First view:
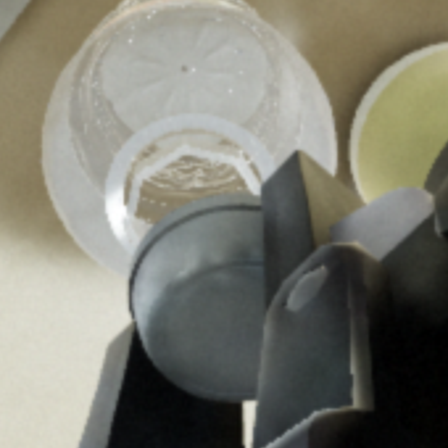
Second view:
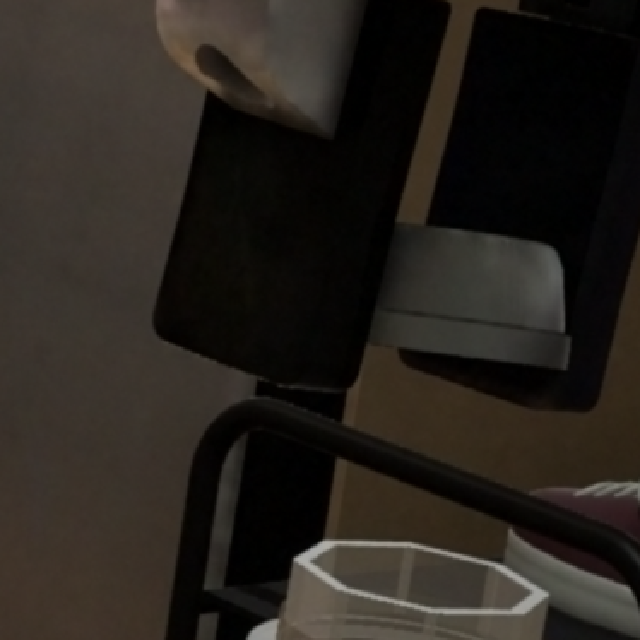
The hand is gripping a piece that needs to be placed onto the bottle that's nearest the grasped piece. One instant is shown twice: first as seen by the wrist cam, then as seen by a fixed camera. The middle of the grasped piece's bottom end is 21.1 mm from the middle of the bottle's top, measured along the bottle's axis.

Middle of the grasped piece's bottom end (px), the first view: (233, 283)
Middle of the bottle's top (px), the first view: (196, 217)
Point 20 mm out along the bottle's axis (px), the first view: (200, 261)
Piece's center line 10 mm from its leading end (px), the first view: (240, 326)
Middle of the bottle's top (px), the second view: (421, 575)
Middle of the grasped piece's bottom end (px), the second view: (409, 350)
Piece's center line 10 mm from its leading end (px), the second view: (423, 247)
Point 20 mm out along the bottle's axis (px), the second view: (454, 376)
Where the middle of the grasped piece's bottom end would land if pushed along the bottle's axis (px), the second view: (375, 559)
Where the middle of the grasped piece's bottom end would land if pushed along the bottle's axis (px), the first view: (224, 235)
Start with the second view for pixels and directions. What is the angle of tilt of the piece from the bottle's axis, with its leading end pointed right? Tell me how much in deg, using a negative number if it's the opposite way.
2
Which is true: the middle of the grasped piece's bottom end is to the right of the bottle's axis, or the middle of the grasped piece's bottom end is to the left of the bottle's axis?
Left
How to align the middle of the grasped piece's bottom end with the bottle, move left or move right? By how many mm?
5 mm right
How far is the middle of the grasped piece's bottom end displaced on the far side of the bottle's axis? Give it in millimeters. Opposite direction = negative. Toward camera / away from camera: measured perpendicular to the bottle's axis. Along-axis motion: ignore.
3
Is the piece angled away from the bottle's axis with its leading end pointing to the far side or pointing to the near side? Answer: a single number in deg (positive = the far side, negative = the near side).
-11
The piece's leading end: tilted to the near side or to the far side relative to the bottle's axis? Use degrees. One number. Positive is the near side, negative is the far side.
11
